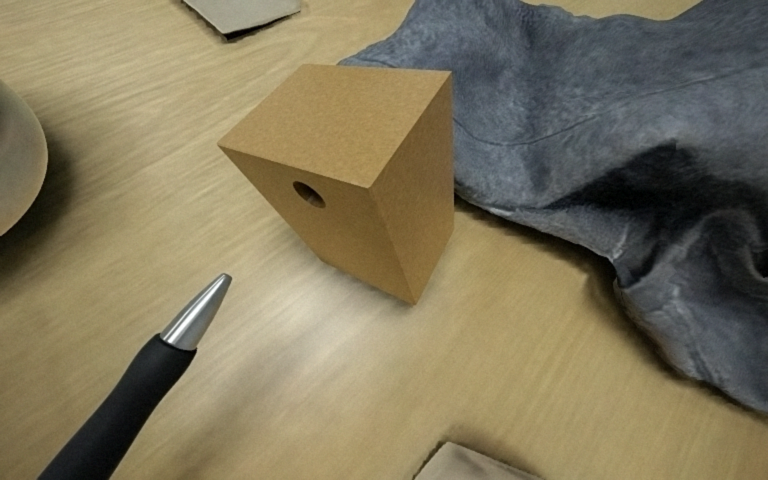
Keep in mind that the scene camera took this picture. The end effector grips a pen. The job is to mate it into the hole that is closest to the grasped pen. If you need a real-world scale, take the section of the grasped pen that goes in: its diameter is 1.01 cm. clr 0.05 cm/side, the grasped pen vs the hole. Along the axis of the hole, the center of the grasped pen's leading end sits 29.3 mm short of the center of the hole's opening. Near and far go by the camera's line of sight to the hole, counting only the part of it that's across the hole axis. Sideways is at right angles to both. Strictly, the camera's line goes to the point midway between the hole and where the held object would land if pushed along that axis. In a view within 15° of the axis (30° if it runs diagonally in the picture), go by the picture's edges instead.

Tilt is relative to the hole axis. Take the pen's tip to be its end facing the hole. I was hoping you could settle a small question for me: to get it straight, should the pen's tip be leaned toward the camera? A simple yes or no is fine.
No
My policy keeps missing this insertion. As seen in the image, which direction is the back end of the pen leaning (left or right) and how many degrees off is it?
Right, 3.0 degrees
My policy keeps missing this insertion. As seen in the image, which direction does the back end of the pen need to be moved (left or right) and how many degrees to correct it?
Left, 3.0 degrees
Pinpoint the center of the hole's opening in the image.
[309, 195]
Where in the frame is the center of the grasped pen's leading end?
[228, 274]
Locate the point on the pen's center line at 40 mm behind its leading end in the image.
[98, 447]
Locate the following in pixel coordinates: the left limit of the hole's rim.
[293, 182]
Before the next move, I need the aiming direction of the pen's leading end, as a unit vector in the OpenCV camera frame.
[0.48, -0.83, 0.30]
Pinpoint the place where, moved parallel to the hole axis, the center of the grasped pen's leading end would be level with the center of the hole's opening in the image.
[300, 188]
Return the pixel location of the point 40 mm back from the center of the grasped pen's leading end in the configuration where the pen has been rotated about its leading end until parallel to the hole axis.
[80, 451]
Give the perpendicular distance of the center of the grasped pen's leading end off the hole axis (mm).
3 mm
